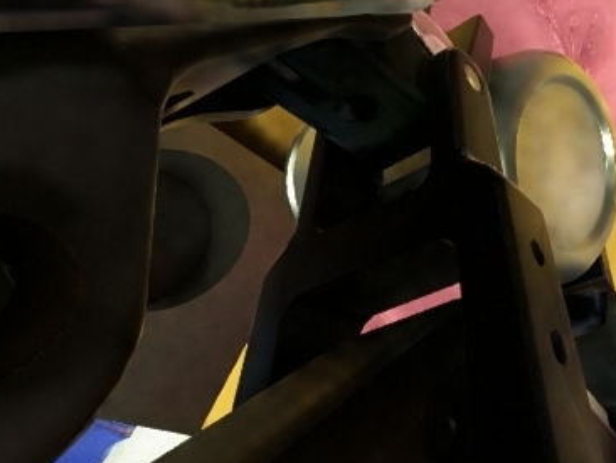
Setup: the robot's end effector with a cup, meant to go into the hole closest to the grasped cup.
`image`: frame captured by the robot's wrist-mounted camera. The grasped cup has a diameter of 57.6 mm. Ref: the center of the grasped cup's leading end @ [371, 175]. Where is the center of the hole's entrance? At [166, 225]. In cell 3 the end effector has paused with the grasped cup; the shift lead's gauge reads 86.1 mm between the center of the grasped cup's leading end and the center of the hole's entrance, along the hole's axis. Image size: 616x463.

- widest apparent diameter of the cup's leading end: 168 px
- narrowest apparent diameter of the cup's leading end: 152 px
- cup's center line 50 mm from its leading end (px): [469, 169]
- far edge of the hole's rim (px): [248, 203]
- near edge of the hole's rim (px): [52, 257]
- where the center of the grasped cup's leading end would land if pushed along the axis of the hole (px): [242, 210]

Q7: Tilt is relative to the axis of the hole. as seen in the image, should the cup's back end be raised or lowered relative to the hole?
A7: it should be raised.

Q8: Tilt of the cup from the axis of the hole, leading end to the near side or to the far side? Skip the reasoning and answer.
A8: far side

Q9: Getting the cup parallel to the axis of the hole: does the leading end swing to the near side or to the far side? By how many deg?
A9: near side, 11.5°

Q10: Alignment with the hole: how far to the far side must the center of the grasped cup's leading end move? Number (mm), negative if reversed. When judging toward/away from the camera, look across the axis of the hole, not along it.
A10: -28

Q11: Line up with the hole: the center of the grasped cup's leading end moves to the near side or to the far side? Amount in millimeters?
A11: near side, 28 mm
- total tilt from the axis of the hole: 13.0°
